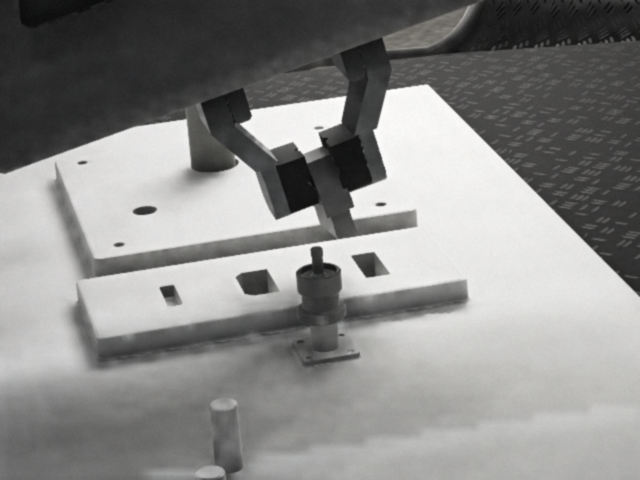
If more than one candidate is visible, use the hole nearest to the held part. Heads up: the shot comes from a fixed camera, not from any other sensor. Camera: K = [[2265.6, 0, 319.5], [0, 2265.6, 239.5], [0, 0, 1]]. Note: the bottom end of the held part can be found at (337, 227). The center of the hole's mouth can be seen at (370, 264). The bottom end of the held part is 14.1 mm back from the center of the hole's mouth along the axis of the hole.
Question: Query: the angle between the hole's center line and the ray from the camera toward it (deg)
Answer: 68 degrees
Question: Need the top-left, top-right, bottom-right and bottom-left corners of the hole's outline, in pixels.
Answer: (350, 255), (374, 251), (390, 273), (366, 277)
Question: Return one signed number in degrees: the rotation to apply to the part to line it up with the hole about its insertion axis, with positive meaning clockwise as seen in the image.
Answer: 6
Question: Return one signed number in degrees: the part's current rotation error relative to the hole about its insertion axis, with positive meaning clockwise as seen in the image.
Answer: -6
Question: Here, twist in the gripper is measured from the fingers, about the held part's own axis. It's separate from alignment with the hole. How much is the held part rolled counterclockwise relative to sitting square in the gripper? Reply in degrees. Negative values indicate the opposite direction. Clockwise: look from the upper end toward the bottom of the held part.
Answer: +6
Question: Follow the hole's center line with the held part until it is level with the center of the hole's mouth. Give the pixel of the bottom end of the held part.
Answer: (341, 268)
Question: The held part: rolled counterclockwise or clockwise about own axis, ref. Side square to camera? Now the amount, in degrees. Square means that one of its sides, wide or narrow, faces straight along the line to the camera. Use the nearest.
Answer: Counterclockwise, 13 degrees
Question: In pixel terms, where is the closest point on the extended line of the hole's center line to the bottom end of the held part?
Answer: (367, 223)
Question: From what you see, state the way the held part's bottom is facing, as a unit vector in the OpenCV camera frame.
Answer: [0.29, 0.88, 0.37]
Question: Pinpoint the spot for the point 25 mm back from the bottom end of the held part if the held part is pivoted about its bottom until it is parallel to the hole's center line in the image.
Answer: (332, 153)
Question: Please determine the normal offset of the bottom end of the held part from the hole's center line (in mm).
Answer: 9.5 mm
